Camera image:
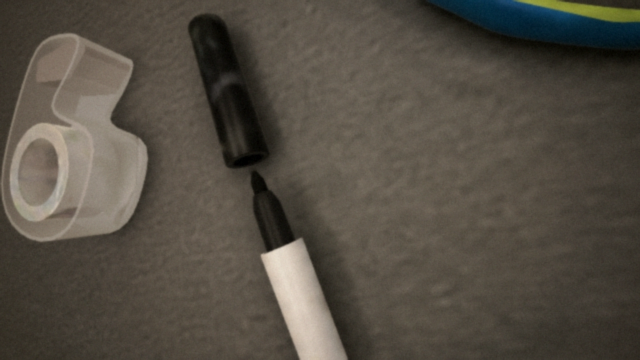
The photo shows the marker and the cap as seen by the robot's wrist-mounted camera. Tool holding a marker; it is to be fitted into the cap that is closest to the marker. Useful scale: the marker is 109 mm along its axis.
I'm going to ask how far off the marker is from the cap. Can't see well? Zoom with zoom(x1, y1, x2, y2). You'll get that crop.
zoom(160, 110, 320, 270)
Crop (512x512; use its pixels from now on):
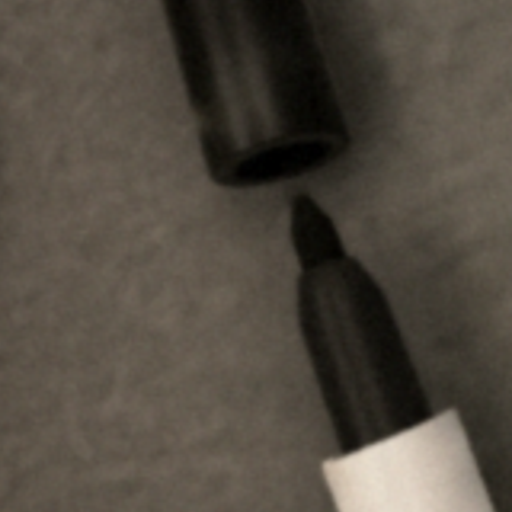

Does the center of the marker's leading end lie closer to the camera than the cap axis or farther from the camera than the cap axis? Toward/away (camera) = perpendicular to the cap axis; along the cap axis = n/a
closer

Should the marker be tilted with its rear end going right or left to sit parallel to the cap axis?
left
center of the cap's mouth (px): (283, 161)
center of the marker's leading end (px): (299, 197)
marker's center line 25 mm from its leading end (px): (400, 457)
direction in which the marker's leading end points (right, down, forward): [-0.38, -0.91, 0.13]
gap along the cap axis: 6 mm
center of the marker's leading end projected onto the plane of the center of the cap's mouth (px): (279, 134)
